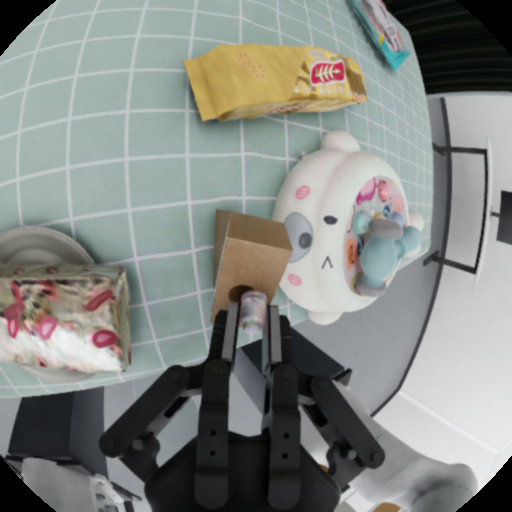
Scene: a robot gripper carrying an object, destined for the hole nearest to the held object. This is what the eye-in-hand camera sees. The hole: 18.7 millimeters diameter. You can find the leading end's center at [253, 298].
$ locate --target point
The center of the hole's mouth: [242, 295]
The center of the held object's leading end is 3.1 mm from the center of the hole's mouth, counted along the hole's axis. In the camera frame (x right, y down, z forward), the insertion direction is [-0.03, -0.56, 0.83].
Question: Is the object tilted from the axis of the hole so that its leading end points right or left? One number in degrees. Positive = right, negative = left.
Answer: 4

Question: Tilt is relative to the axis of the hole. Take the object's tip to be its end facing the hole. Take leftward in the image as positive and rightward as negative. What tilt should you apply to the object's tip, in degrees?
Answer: 4°

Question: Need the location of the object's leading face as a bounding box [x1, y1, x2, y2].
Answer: [241, 289, 266, 306]

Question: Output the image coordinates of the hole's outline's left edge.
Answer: [228, 295]

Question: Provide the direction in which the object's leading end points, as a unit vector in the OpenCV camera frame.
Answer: [0.04, -0.62, 0.78]

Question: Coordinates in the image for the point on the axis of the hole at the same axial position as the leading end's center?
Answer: [242, 299]

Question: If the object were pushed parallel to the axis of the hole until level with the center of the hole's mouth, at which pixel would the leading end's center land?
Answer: [253, 294]

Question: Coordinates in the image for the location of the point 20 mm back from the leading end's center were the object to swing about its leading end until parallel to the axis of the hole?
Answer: [254, 322]

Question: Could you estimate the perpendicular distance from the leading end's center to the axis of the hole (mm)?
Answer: 7 mm
